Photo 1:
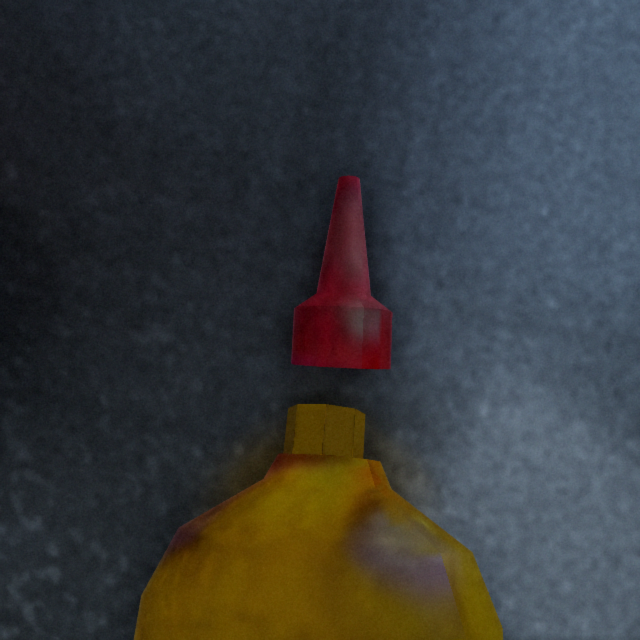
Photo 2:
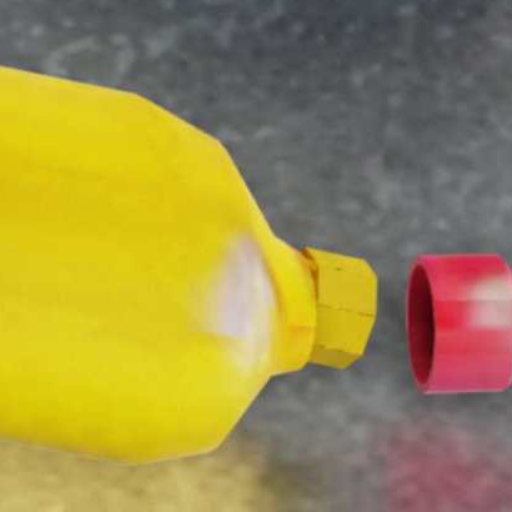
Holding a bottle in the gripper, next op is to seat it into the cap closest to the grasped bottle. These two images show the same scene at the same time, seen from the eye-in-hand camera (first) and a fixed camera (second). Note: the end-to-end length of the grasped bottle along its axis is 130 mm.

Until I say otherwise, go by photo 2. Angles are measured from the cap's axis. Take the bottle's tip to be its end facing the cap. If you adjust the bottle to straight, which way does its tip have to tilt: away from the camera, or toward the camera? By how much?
Toward the camera, 13 degrees
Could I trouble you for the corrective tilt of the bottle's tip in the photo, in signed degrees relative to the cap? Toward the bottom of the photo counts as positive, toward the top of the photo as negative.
-12°
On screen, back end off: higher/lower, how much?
Higher, 12°
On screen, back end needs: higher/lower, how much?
Lower, 12°
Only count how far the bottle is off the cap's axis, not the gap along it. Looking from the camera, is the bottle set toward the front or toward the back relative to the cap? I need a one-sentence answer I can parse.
It is set toward the back.
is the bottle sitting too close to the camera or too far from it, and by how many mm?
too far from the camera, 2 mm
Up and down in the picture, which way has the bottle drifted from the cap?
Up
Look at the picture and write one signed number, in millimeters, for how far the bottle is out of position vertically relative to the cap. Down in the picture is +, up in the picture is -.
-2 mm
